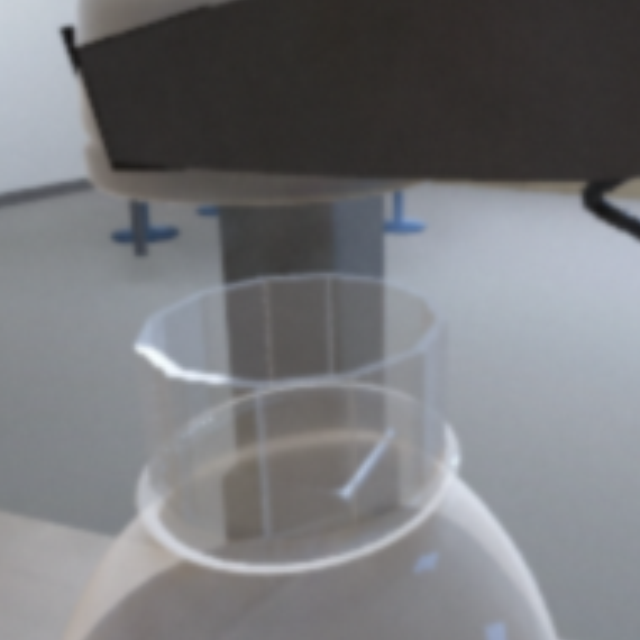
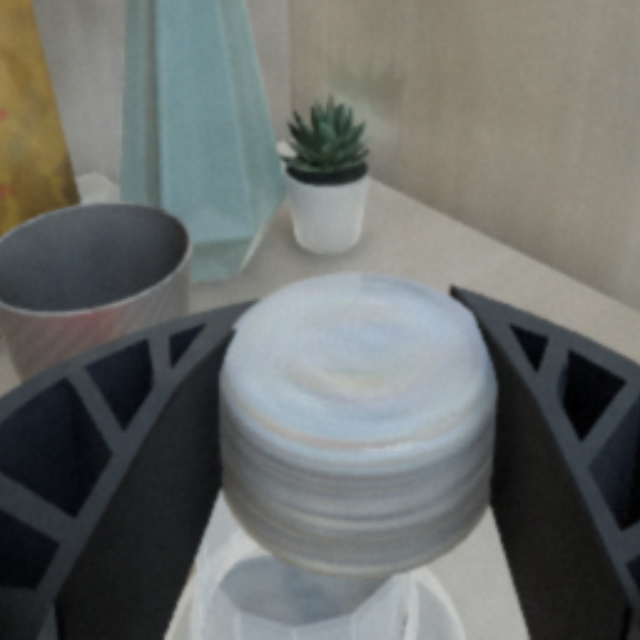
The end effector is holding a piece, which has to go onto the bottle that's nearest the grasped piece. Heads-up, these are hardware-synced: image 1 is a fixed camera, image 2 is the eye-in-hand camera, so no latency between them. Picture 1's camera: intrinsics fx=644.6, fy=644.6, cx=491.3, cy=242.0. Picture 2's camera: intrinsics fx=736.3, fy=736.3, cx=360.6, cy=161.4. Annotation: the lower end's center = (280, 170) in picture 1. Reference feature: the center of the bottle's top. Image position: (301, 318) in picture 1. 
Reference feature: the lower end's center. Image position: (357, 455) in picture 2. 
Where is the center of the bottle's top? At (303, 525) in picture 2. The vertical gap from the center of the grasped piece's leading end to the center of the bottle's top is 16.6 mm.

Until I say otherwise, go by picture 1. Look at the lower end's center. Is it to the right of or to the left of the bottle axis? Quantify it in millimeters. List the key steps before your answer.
Lower end at (280, 170), bottle at (301, 318)
Gap along the axis ≈ 16.6 mm
Pushed straight on, it lands at (286, 296)
Its miss has a component of 14.1 px left
Scale that way ≈ 8.29 px/mm
Offset = 14.1 / 8.29 = 1.7 mm
=> Left, 1.7 mm

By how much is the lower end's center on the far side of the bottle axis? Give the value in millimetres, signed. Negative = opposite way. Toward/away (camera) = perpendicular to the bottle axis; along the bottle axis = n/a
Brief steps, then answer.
Picture 1: lower end at (280, 170), bottle at (301, 318)
Picture 2: lower end at (357, 455), bottle at (303, 525)
Let g be the gap along the axis, d the offset away from picture 1's camera, and s the offset to the right in picture 1
s ≈ -1.7 mm
In picture 1 it looks 18.5 mm out along the axis: 0.93 g + 0.36 d = 18.5
In picture 2 it looks 8.4 mm across the axis (right is positive): 0.93 d - 0.37 s = 8.4
Solving: g = 16.7 mm, d = 8.4 mm
=> 8.4

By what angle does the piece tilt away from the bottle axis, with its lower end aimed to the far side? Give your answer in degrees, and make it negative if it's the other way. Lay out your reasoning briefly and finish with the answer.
If it were straight, the piece would be seen about 81° from end-on
It's seen about 81° from end-on
Its top leans 81 - 81 = 0°
=> 0

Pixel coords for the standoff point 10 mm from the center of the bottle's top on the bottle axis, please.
(298, 238)

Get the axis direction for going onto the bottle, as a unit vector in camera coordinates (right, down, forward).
[-0.04, 0.97, 0.26]

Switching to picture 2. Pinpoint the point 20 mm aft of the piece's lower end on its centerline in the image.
(359, 348)

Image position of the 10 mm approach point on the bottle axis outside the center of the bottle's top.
(302, 481)

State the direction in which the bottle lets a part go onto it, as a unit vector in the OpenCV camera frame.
[-0.01, 0.90, 0.44]

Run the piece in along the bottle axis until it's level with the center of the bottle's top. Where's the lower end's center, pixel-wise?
(356, 530)

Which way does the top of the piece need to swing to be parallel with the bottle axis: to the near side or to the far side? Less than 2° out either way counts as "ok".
ok
